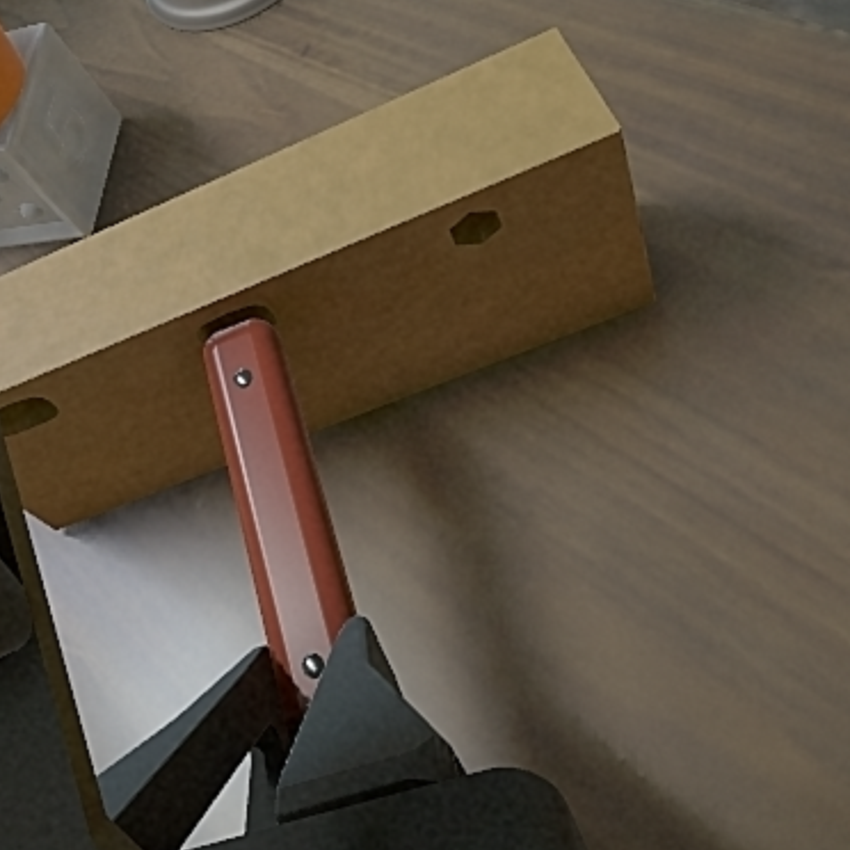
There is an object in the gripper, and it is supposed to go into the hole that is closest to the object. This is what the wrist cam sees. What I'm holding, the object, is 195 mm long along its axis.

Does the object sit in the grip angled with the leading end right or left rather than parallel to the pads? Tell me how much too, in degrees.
0 degrees
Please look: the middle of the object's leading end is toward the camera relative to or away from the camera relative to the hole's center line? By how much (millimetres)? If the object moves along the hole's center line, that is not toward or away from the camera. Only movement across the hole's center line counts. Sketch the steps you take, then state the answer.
Leading end at x=238, y=329, hole at x=235, y=327
Gap along the axis ≈ 3.6 mm
Pushed straight in, it lands at x=235, y=316
Its miss has a component of 10.4 px toward the camera
Scale that way ≈ 2.59 px/mm
Offset = 10.4 / 2.59 = 4.0 mm
Answer: Toward, 4.0 mm
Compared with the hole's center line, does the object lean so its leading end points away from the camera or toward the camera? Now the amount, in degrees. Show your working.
If it were straight, the object would be seen about 55° from end-on
It's seen about 63° from end-on
Its back end leans 63 - 55 = 8° away from the camera, so its leading end points toward the camera
Answer: Toward, 8 degrees
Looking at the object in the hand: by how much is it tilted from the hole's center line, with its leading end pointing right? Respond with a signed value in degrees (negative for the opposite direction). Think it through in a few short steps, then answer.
Leading end at x=238, y=329
50 mm back along its center line: x=294, y=556
If it were straight, that would be at x=289, y=546
The difference has a component of 3.3 px right
At about 5.29 px/mm, that's 3.3 / 5.29 = 0.6 mm
Its back end leans asin(0.6 / 50) = 1° that way, so its leading end points left
Answer: -1
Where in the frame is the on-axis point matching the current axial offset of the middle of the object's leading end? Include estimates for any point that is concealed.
x=238, y=340
